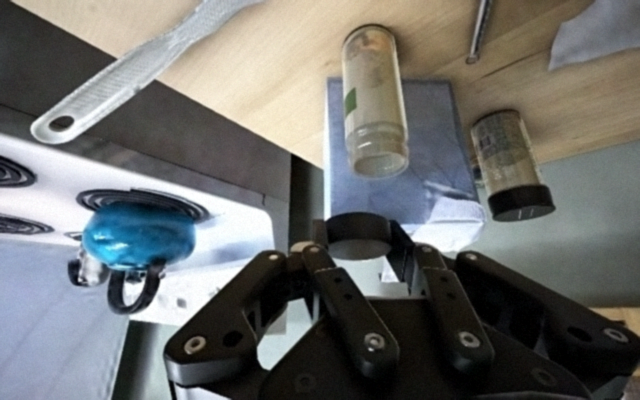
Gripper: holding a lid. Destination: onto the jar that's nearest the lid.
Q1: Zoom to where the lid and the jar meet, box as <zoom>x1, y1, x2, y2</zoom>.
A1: <zoom>280, 140, 450, 310</zoom>
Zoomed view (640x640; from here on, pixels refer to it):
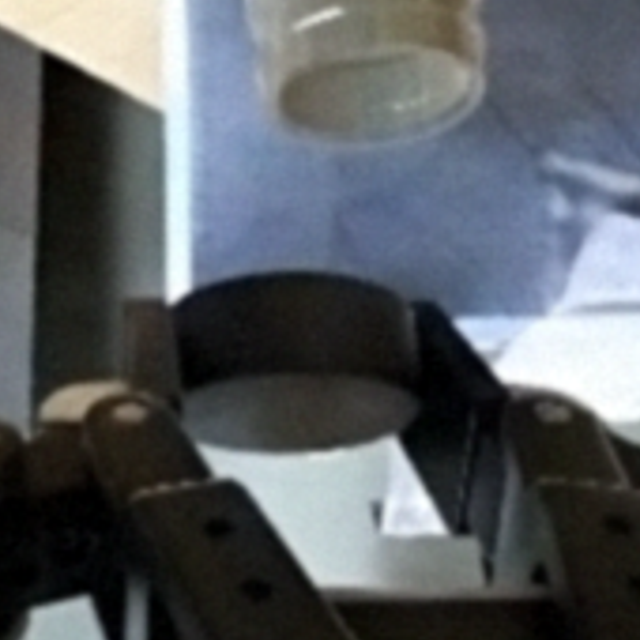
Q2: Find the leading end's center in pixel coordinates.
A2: [284, 325]
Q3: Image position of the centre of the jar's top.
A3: [371, 103]
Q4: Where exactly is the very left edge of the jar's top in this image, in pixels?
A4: [262, 113]
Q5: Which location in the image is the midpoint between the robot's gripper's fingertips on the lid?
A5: [273, 349]
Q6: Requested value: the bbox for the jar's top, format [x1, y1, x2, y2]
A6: [262, 46, 485, 149]
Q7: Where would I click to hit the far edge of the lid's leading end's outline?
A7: [293, 370]
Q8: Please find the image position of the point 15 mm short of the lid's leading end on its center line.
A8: [289, 413]
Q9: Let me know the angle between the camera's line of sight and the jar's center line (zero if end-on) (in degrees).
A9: 62.7°
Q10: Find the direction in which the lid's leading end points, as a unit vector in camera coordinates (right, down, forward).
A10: [0.01, -0.87, 0.49]
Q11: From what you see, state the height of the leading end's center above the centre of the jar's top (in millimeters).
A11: 35.3 mm
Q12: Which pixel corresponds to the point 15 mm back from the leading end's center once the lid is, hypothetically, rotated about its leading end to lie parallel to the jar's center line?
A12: [289, 417]
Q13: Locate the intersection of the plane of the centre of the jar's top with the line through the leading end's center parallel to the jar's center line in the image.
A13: [273, 133]
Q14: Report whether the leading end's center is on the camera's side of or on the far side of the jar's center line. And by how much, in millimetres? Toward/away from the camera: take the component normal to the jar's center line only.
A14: far side, 8.2 mm
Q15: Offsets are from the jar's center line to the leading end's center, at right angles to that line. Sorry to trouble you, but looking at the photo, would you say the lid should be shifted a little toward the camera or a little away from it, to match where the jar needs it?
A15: toward
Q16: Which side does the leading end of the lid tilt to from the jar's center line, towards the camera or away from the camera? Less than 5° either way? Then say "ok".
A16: away
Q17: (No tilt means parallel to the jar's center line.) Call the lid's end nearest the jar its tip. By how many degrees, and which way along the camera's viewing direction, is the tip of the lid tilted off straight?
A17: 8.4° away from the camera
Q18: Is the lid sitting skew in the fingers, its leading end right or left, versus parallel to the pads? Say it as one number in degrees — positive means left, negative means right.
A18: -1.6
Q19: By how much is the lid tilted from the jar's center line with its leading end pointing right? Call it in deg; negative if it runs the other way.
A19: -0.6
